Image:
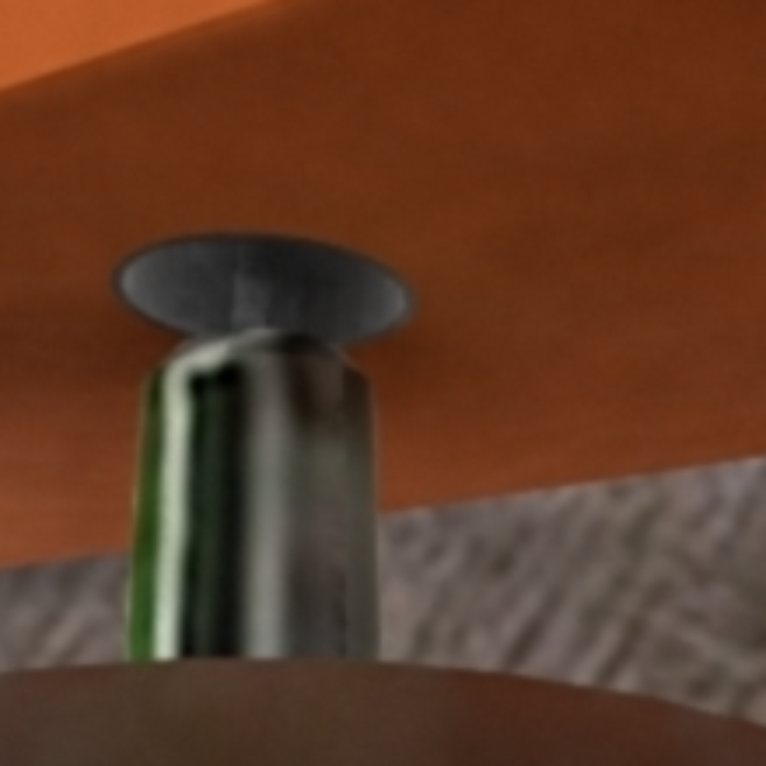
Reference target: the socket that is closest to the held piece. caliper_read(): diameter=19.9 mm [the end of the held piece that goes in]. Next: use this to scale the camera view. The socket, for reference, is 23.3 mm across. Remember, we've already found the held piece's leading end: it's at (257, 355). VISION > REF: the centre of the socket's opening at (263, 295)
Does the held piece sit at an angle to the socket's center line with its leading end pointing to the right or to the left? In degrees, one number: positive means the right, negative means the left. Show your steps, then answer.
Leading end at (257, 355)
20 mm back along its center line: (255, 587)
If it were straight, that would be at (238, 584)
The difference has a component of 17.2 px to the right
At about 12.25 px/mm, that's 17.2 / 12.25 = 1.4 mm
Its tail end leans asin(1.4 / 20) = 4° that way, so its leading end points to the left
So: -4
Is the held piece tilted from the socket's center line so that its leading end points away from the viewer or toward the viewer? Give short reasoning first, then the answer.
Leading end at (257, 355)
20 mm back along its center line: (255, 587)
If it were straight, that would be at (238, 584)
The difference has a component of 2.2 px away from the viewer
At about 3.12 px/mm, that's 2.2 / 3.12 = 0.7 mm
Its tail end leans asin(0.7 / 20) = 2° that way, so its leading end points toward the viewer
So: toward
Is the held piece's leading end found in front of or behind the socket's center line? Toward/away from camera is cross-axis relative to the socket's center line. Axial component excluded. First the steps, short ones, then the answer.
Leading end at (257, 355), socket at (263, 295)
Gap along the axis ≈ 3.9 mm
Pushed straight in, it lands at (261, 312)
Its miss has a component of 17.7 px away from the viewer
Scale that way ≈ 4.46 px/mm
Offset = 17.7 / 4.46 = 4.0 mm
So: behind
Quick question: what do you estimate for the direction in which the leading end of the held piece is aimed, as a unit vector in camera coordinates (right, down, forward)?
[0.03, -0.96, 0.27]
